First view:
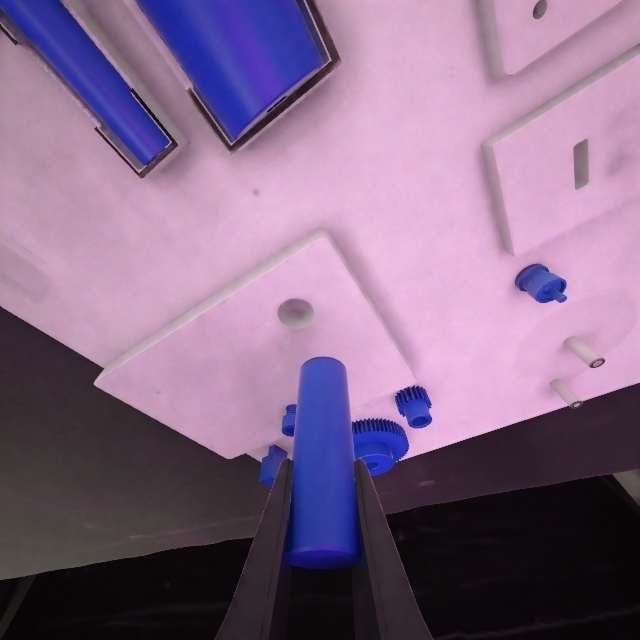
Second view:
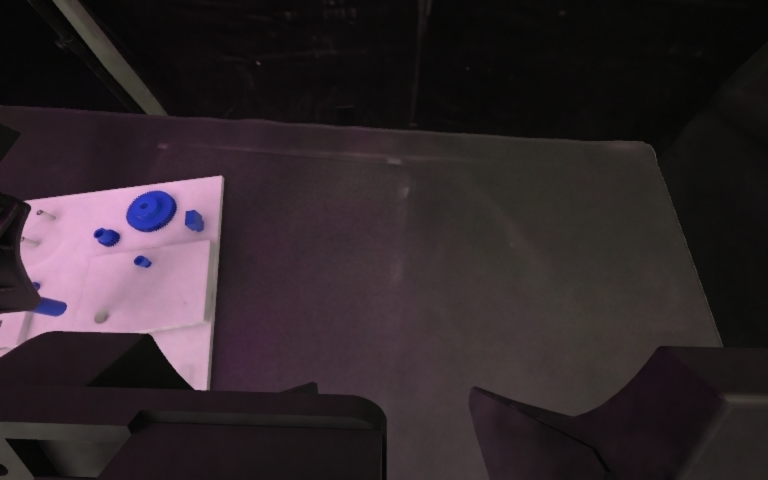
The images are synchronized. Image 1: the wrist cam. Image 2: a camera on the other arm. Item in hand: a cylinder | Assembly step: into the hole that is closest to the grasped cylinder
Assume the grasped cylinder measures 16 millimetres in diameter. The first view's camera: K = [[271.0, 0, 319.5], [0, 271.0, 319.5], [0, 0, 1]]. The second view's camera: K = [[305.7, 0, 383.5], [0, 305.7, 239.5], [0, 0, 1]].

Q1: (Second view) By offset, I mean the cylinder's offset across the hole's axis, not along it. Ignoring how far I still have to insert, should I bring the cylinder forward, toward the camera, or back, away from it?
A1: I should bring it forward.

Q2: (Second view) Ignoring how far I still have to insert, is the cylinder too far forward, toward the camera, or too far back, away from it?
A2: It's too far back.

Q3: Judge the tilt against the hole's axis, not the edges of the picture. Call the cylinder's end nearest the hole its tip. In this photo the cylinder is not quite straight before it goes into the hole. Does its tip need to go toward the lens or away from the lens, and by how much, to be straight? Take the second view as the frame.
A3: Toward the lens, 3°

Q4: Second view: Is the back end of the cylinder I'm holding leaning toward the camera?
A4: Yes.
